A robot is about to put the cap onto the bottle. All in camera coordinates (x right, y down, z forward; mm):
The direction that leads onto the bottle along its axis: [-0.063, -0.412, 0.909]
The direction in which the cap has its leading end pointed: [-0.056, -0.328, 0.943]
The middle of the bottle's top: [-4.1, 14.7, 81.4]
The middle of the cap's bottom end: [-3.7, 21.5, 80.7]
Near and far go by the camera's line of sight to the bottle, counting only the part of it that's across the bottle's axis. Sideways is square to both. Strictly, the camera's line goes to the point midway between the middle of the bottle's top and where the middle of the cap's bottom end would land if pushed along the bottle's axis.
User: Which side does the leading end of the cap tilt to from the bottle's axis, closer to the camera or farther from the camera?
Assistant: farther
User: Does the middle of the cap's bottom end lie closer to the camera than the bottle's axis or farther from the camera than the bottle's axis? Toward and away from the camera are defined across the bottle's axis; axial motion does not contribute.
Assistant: farther
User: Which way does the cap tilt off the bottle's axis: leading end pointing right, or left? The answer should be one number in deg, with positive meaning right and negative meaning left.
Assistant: 0
